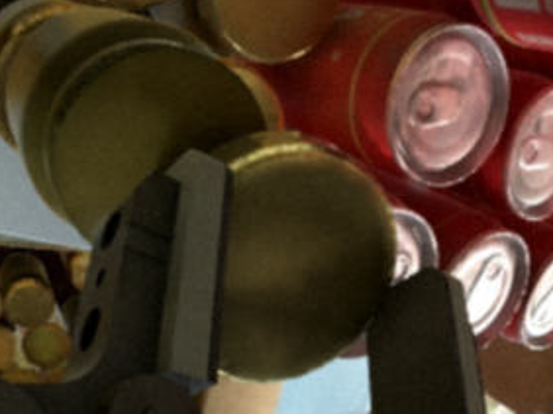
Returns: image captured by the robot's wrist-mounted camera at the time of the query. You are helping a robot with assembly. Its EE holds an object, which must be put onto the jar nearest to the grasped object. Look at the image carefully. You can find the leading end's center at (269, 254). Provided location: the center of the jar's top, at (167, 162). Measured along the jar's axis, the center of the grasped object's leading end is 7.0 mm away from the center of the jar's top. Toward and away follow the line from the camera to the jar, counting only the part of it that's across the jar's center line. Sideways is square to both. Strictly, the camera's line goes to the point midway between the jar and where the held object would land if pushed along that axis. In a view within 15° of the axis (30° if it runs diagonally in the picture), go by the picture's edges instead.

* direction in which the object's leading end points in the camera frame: [-0.43, -0.13, 0.89]
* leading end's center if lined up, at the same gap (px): (180, 173)
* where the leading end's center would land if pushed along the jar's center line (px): (253, 241)
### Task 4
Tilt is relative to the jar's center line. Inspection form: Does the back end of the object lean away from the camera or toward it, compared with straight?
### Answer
The back end leans 6° toward the camera.
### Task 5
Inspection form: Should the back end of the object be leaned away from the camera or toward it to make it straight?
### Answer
The back end should be leaned 6° away from the camera.
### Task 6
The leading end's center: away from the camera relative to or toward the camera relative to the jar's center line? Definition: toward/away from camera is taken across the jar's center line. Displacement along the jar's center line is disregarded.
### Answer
away
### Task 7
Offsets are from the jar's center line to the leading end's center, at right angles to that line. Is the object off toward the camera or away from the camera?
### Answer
away from the camera
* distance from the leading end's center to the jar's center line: 0.0270 m
